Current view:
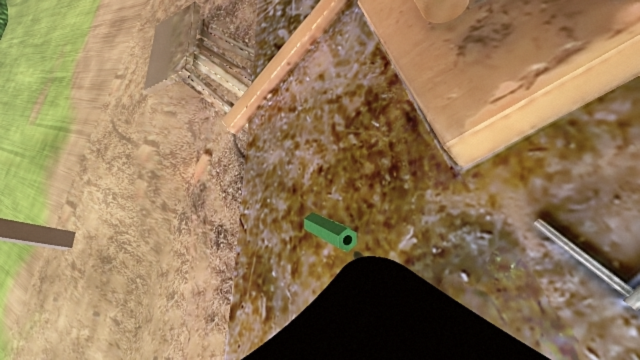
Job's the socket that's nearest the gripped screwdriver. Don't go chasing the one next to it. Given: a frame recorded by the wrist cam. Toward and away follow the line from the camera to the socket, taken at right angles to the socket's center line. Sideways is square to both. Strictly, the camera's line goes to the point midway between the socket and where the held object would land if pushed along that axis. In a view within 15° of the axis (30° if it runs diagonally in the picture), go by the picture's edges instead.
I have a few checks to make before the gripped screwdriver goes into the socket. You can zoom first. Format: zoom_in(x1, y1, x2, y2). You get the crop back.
zoom_in(300, 180, 400, 280)
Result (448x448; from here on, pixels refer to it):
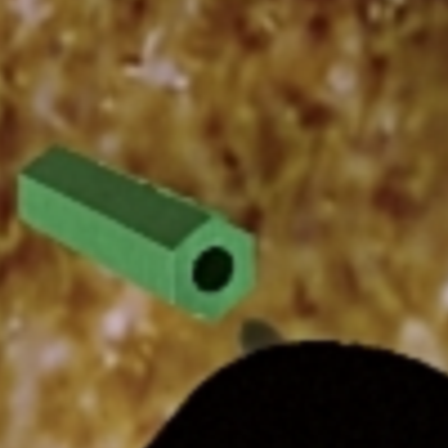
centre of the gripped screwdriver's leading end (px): (246, 323)
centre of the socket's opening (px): (213, 269)
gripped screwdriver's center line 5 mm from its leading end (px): (254, 334)
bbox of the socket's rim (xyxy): [192, 246, 234, 293]
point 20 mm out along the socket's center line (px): (300, 314)
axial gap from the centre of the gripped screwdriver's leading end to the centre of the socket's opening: 7.1 mm
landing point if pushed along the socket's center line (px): (216, 307)
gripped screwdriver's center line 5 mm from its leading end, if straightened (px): (267, 334)
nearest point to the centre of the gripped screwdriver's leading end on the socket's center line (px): (242, 284)
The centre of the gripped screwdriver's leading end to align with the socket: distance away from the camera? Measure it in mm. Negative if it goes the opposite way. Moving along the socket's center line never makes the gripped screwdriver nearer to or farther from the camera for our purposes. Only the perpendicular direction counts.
-3.2
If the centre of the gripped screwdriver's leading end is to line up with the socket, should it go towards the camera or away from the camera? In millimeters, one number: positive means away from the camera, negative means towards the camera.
-3.2
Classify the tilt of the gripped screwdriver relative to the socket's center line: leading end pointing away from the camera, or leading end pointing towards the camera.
away
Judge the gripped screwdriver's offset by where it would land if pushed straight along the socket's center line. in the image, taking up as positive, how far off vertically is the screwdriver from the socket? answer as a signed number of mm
-4.1 mm
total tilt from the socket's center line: 21°
